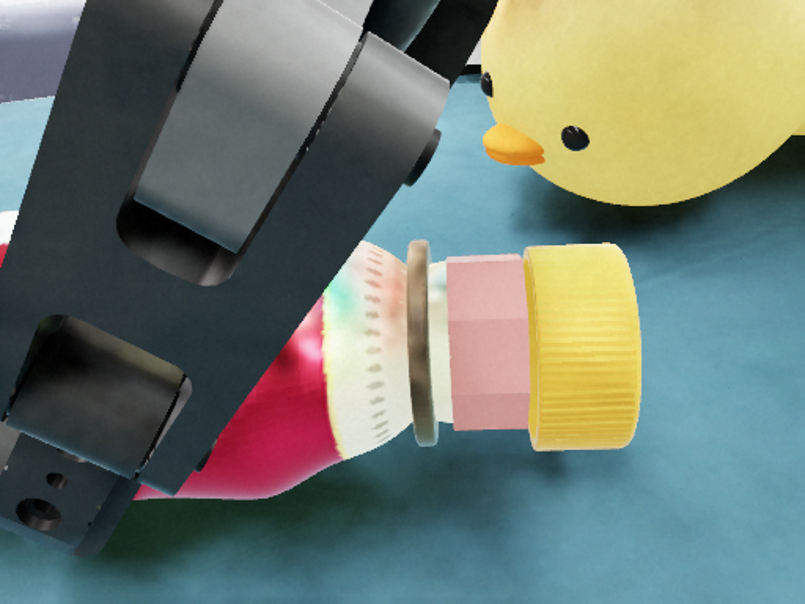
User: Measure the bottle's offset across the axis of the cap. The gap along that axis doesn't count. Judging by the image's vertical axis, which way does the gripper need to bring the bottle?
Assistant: Down
